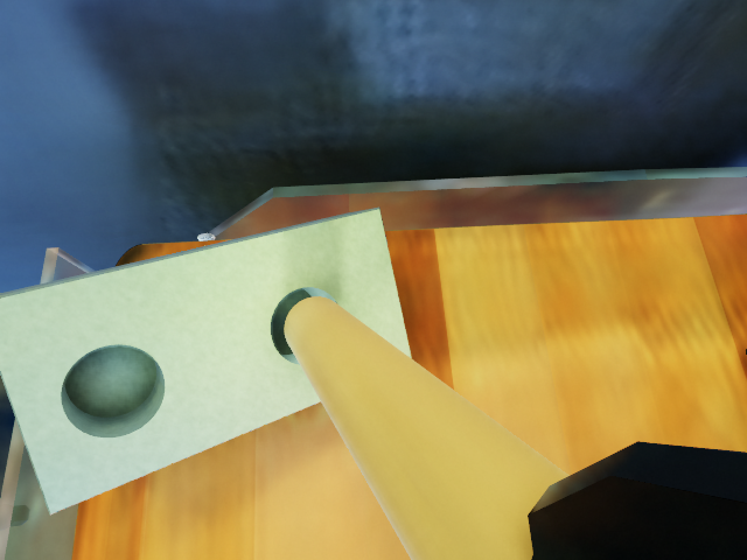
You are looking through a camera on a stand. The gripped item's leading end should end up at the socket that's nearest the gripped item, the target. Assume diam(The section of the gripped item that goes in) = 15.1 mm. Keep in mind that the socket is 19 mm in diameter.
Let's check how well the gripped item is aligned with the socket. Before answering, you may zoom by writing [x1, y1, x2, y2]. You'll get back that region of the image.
[210, 210, 490, 490]
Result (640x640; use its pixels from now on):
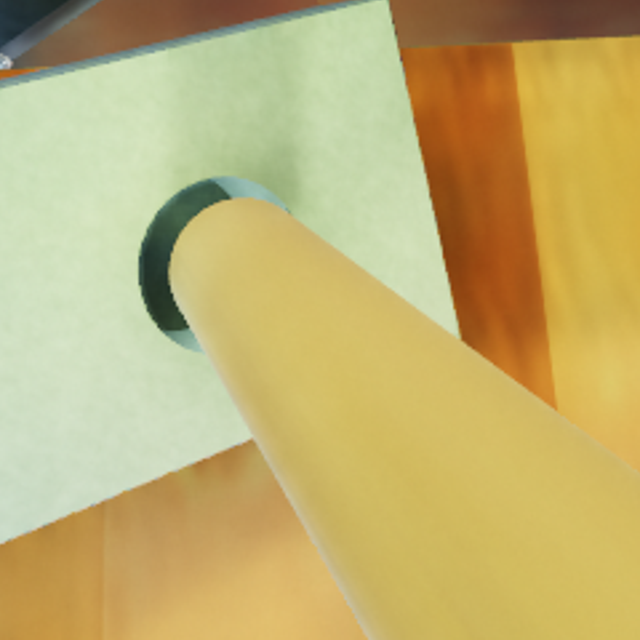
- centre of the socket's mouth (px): [223, 265]
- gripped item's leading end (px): [240, 267]
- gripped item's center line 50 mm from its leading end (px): [393, 445]
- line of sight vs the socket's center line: 23°
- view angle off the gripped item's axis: 17°
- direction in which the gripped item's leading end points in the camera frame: [-0.30, -0.14, 0.94]
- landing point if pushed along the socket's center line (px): [227, 264]

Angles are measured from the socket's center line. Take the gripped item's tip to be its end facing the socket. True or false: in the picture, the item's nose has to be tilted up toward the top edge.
False

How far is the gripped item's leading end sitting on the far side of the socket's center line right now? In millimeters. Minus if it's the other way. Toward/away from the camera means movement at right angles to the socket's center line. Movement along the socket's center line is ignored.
0.4

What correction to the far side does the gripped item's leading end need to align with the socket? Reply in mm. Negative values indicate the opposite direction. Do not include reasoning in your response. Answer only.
-0.4

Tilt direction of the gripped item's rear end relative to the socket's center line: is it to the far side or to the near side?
near side

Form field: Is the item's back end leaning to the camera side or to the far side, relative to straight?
The back end leans 9° to the camera side.
